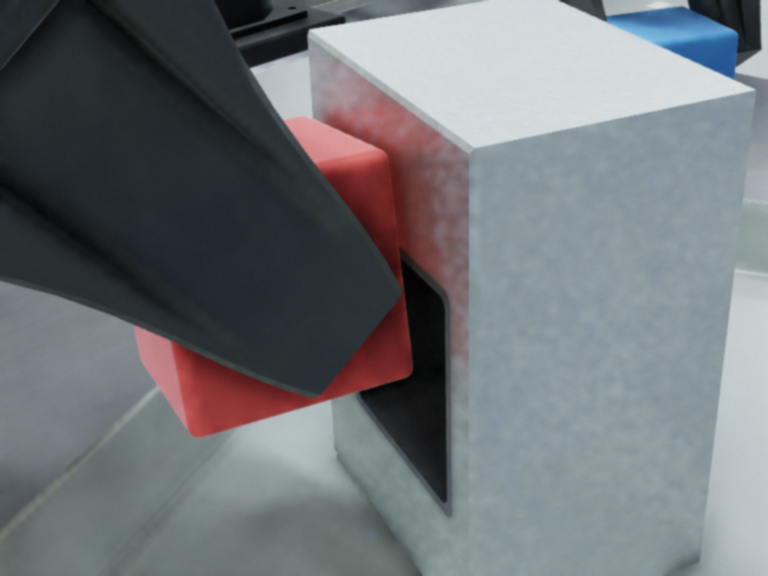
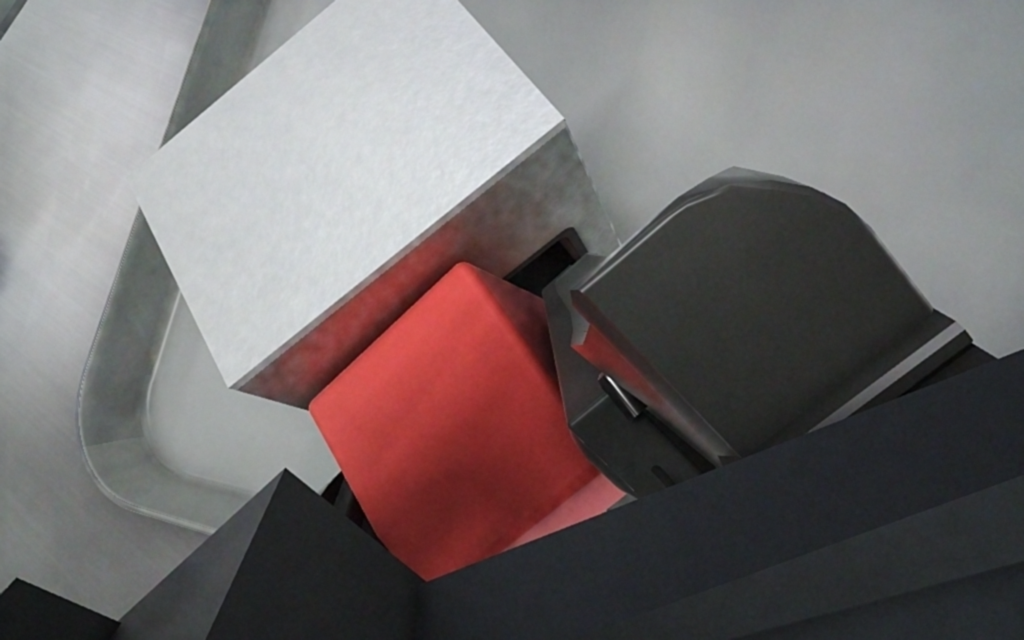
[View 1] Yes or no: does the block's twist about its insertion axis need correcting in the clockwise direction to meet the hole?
Yes
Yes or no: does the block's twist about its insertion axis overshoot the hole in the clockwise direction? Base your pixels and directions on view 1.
No
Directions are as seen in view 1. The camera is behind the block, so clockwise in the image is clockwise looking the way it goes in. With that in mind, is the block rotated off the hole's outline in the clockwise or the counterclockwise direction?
It's rotated off in the counterclockwise direction.
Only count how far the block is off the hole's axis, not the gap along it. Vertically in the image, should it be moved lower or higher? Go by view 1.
Lower
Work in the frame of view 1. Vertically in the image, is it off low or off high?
High
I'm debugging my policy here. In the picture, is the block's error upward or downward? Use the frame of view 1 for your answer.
Upward
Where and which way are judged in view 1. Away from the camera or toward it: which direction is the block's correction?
Toward the camera.
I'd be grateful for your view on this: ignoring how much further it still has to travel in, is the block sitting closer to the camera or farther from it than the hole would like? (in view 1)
farther
